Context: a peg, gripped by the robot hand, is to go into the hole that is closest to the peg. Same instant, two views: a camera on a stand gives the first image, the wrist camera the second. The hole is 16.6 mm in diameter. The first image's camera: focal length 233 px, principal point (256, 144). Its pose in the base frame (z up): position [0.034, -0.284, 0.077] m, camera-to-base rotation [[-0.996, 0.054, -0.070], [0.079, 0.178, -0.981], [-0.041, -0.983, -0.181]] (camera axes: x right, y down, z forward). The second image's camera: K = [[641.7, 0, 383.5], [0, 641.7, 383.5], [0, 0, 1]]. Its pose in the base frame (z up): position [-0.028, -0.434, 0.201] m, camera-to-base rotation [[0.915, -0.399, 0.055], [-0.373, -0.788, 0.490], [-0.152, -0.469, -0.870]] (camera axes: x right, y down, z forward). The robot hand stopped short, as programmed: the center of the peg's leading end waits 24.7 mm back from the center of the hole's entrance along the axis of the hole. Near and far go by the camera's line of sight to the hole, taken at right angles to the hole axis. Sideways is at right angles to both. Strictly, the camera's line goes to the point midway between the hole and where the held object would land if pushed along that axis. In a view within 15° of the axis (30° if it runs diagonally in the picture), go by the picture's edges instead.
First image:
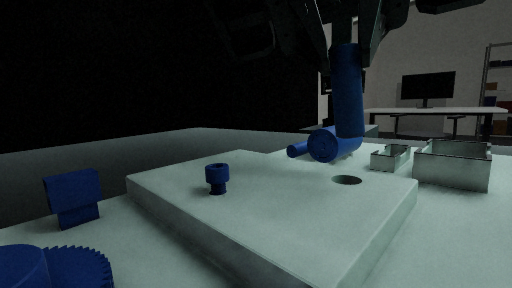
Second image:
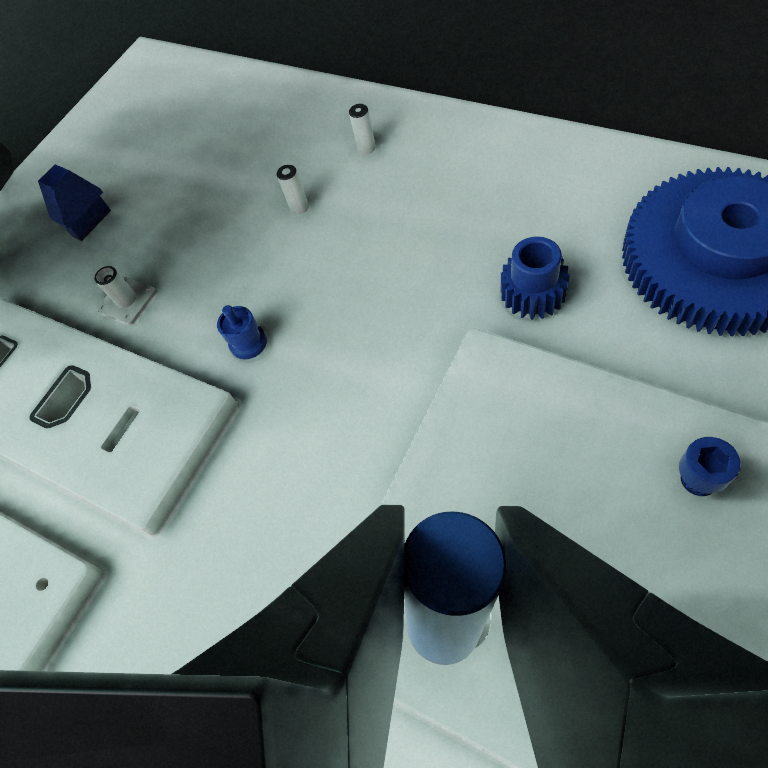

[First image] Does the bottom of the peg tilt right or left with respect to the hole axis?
Right
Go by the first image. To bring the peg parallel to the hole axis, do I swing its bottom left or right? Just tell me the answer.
Left
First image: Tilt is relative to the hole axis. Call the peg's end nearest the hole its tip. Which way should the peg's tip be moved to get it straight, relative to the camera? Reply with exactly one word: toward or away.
toward
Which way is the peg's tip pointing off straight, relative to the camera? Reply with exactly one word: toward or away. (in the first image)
away
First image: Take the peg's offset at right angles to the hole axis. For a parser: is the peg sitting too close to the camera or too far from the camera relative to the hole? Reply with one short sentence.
It is too far from the camera.
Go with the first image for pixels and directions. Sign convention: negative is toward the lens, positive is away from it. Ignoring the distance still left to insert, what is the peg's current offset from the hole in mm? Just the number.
5.6
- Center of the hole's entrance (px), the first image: (345, 179)
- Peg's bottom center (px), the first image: (350, 135)
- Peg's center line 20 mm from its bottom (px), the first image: (347, 100)
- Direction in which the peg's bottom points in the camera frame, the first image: [0.16, 0.97, 0.20]
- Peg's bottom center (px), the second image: (443, 625)
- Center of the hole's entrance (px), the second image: (457, 616)
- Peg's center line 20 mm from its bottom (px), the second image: (446, 604)
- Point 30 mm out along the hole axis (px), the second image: (449, 594)
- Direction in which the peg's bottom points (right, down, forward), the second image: [0.05, 0.52, 0.85]
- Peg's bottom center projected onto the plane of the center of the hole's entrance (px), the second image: (450, 639)
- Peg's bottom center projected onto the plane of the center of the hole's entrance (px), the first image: (348, 176)
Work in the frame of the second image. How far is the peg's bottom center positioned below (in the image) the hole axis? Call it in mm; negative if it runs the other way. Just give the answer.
+5.5
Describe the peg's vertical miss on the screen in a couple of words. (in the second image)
Too far down
